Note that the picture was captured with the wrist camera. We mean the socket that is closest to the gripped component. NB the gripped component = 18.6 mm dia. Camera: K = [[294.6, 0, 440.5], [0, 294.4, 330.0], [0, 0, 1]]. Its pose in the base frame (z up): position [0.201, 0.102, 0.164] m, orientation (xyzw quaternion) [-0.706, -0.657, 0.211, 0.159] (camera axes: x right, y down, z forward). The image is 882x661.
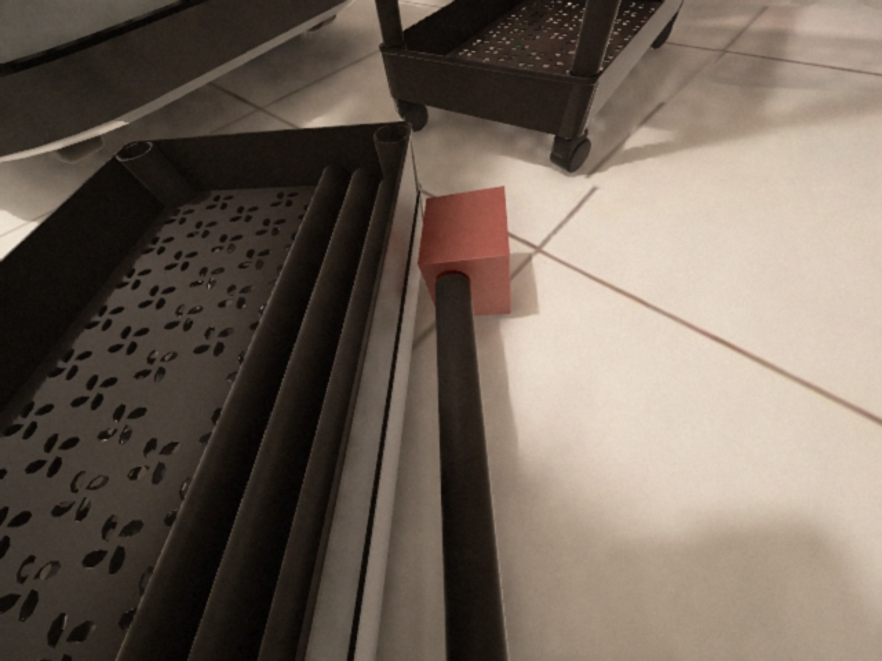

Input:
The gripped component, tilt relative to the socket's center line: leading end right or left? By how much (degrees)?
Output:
left, 5°

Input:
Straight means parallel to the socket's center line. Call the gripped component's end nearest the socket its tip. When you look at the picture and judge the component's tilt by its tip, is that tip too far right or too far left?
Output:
The tip is too far left.

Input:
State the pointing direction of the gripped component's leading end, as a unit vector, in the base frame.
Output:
[-1.00, 0.02, 0.02]

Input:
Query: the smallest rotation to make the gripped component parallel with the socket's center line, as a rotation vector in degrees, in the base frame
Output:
[0, -1, -5]

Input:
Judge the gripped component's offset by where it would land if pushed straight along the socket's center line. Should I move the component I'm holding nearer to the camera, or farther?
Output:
I should move it farther.

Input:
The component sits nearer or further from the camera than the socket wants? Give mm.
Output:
Nearer, 4.5 mm.

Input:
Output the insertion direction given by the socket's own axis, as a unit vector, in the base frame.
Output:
[-0.99, 0.11, 0.00]

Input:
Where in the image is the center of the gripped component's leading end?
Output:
(452, 285)

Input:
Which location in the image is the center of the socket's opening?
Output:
(452, 282)

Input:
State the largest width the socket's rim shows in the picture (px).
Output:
37 px

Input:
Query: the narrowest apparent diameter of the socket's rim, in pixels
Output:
24 px

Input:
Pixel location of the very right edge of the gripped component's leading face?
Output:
(470, 284)

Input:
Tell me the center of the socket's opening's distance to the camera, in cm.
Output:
16.4 cm

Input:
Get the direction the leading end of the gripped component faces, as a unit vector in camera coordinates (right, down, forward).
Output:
[-0.03, -0.87, 0.49]

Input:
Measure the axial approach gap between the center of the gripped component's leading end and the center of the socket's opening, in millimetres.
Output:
5.3 mm

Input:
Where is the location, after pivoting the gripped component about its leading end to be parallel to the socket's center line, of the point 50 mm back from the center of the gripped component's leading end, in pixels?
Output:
(447, 374)

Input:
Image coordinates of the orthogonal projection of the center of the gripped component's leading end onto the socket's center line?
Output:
(452, 290)

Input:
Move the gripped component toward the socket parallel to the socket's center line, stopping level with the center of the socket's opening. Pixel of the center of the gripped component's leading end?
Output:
(452, 277)
